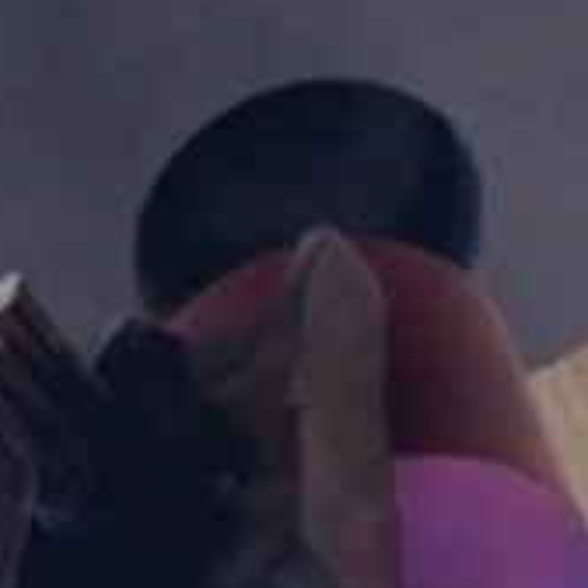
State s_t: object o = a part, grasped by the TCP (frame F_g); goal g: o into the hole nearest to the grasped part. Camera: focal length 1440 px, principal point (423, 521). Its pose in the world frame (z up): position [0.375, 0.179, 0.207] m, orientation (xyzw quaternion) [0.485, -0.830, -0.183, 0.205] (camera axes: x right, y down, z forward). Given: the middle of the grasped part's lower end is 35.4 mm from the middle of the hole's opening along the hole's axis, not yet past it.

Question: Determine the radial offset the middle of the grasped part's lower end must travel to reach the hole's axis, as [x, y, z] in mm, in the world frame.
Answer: [2.4, -4.4, 0.0]
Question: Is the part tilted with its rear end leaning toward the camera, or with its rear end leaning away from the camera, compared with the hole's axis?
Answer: Away
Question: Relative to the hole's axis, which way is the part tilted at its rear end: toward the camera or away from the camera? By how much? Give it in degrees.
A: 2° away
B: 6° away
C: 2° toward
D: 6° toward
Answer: B
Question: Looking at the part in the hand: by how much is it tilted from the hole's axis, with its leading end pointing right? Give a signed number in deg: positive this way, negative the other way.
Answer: 0
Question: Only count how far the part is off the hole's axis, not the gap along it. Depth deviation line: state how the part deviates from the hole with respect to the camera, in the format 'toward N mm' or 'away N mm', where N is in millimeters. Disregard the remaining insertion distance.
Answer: away 4 mm
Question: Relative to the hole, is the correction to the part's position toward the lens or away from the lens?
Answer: Toward the lens
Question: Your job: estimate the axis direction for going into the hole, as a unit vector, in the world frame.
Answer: [0.00, 0.00, -1.00]
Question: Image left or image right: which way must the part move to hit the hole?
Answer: Image right
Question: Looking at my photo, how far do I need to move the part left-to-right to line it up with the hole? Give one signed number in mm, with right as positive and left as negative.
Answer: +4 mm
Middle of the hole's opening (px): (312, 243)
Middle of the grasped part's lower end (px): (319, 392)
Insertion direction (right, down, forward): [-0.16, -0.50, 0.85]
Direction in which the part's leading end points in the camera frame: [-0.18, -0.58, 0.79]
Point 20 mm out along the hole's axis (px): (328, 301)
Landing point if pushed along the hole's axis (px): (291, 275)
